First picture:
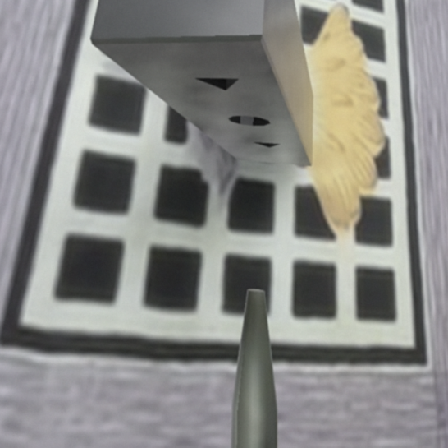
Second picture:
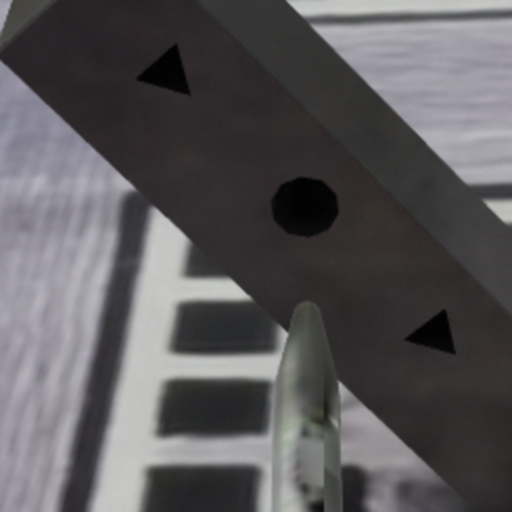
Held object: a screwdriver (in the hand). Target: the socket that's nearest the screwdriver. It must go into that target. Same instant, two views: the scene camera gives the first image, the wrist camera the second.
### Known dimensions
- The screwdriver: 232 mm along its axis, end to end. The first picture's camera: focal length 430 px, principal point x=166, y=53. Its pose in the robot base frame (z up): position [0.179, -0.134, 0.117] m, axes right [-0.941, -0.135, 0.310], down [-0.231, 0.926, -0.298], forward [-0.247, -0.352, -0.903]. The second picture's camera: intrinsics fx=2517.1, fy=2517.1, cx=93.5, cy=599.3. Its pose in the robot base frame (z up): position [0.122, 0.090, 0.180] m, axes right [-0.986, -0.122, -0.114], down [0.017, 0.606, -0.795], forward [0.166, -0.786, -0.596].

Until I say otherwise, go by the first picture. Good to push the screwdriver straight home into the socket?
No. Move the screwdriver 2.8 mm left and 1.3 mm away from the camera. Then slide it straight in.
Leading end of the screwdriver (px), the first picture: x=256, y=290
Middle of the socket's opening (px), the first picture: x=249, y=121
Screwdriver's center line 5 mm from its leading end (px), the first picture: x=255, y=328
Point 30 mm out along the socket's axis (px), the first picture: x=235, y=314
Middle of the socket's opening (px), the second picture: x=304, y=207
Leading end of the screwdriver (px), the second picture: x=307, y=312
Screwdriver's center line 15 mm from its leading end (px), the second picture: x=304, y=393
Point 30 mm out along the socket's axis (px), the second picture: x=287, y=354
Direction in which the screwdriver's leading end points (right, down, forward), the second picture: [0.08, -0.60, 0.79]
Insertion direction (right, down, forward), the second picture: [0.12, -0.61, 0.79]
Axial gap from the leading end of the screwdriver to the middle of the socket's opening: 26.1 mm
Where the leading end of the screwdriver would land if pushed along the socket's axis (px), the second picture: x=320, y=186
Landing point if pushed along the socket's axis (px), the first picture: x=265, y=120
